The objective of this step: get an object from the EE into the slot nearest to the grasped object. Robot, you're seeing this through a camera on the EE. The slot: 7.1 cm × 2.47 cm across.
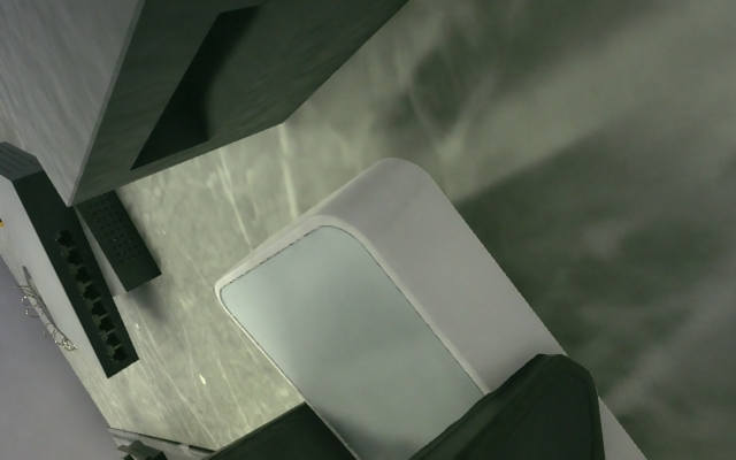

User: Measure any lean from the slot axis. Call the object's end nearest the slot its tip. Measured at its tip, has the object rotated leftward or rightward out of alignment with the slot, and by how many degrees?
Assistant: Leftward, 9°
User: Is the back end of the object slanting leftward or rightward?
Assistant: It slants rightward.
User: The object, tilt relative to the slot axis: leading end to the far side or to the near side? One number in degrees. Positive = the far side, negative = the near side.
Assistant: -3
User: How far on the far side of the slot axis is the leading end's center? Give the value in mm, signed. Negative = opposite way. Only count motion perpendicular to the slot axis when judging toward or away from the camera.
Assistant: 0
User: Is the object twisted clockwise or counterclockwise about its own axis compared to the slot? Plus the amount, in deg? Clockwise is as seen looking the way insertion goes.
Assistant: 2° clockwise
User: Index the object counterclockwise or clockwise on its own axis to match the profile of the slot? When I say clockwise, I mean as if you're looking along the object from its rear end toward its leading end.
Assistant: Counterclockwise
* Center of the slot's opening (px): (212, 96)
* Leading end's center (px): (288, 225)
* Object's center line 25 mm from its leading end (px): (356, 307)
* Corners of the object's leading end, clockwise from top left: (209, 285), (268, 235), (392, 146), (322, 208)
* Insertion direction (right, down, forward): [-0.49, -0.87, -0.07]
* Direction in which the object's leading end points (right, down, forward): [-0.62, -0.77, -0.15]
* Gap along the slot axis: 34 mm
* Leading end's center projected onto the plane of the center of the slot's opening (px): (212, 96)
